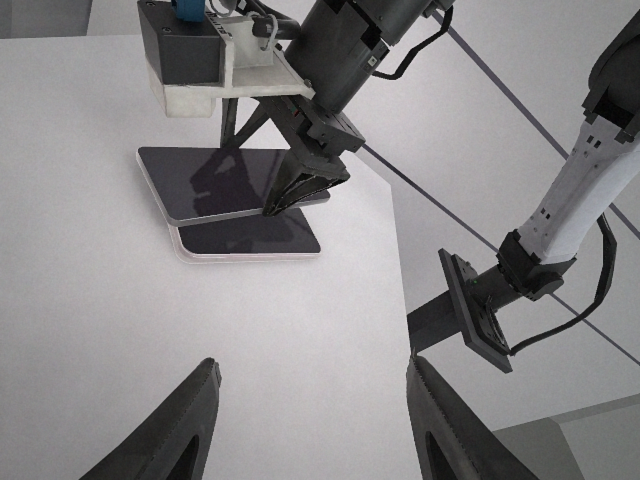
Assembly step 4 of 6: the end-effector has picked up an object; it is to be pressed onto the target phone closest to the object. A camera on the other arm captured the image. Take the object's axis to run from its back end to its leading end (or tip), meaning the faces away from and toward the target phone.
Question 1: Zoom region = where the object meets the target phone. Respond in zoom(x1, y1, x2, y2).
zoom(80, 70, 380, 370)
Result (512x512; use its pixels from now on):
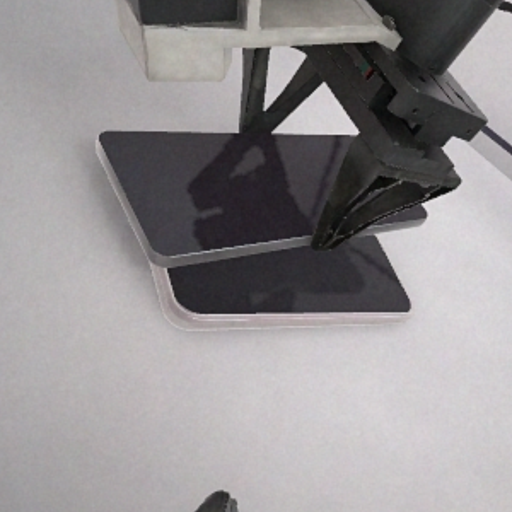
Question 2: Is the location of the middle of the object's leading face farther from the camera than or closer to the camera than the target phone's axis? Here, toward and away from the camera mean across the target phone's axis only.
farther
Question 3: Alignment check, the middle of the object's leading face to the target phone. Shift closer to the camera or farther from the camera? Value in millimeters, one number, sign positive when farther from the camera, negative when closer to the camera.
-20.2
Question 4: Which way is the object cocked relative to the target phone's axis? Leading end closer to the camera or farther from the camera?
farther
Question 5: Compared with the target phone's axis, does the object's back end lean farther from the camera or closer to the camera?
closer
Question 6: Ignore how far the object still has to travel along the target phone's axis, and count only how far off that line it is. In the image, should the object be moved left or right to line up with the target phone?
Right
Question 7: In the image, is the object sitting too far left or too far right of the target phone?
Left
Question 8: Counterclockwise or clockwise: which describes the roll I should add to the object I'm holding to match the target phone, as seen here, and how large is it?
Clockwise, 9.1°.
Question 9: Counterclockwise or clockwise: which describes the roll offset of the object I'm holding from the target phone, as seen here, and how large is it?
Counterclockwise, 9.1°.
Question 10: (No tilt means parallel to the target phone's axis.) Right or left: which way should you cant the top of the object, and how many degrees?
Right, 6.2 degrees
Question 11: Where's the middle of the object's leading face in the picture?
[286, 192]
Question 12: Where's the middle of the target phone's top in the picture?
[299, 260]
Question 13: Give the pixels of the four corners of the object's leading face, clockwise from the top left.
[91, 144], [366, 144], [425, 226], [152, 272]
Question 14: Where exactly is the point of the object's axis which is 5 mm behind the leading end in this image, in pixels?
[289, 186]
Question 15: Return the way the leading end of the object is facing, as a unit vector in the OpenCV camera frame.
[-0.49, 0.57, 0.66]
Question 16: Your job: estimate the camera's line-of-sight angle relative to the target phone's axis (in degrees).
52.2
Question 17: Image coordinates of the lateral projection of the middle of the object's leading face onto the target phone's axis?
[315, 239]
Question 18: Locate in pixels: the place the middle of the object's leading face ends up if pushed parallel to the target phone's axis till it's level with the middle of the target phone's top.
[271, 214]
